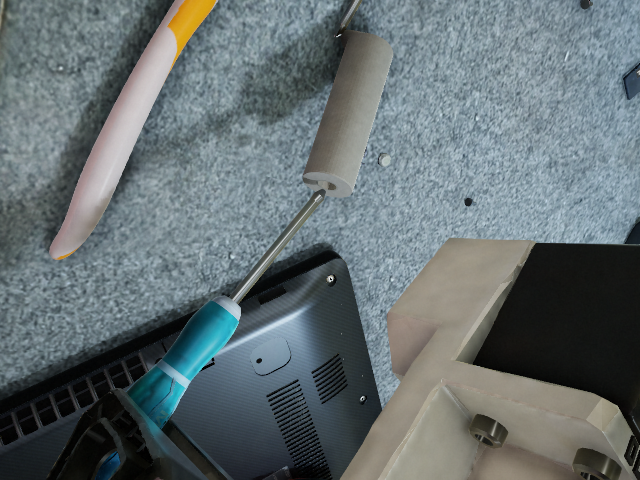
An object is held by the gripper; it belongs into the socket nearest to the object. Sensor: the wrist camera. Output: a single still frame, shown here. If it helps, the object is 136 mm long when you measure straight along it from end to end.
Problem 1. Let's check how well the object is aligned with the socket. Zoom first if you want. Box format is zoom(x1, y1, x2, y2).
zoom(240, 140, 370, 270)
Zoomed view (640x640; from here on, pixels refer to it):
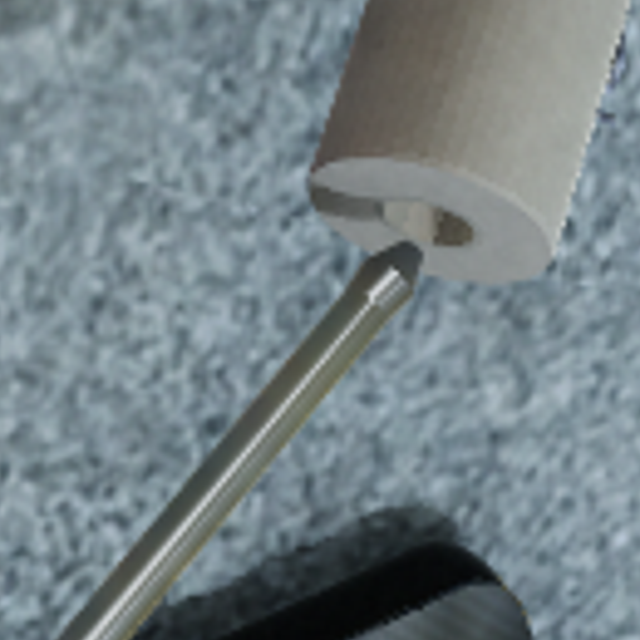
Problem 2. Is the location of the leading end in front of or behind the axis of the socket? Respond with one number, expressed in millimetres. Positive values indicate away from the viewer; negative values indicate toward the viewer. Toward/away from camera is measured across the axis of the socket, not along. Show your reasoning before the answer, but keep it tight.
Leading end at [412, 248], socket at [428, 223]
Gap along the axis ≈ 2.4 mm
Pushed straight in, it lands at [421, 219]
Its miss has a component of 1.8 px toward the viewer
Scale that way ≈ 5.61 px/mm
Offset = 1.8 / 5.61 = 0.3 mm
So: -0.3
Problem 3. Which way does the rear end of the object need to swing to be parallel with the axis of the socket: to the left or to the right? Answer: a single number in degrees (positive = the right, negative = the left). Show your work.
Leading end at [412, 248]
30 mm back along its center line: [163, 563]
If it were straight, that would be at [290, 632]
The difference has a component of 141.6 px to the left
At about 14.58 px/mm, that's 141.6 / 14.58 = 9.7 mm
Its rear end leans asin(9.7 / 30) = 19° that way, so its leading end points to the right
So: 19
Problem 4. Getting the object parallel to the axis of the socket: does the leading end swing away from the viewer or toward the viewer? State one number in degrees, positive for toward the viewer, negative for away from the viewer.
2
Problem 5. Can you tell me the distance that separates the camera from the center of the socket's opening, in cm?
19.4 cm
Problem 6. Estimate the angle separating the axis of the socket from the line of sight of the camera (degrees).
66
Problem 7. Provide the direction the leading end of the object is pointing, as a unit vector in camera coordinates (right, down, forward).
[0.57, -0.75, 0.34]
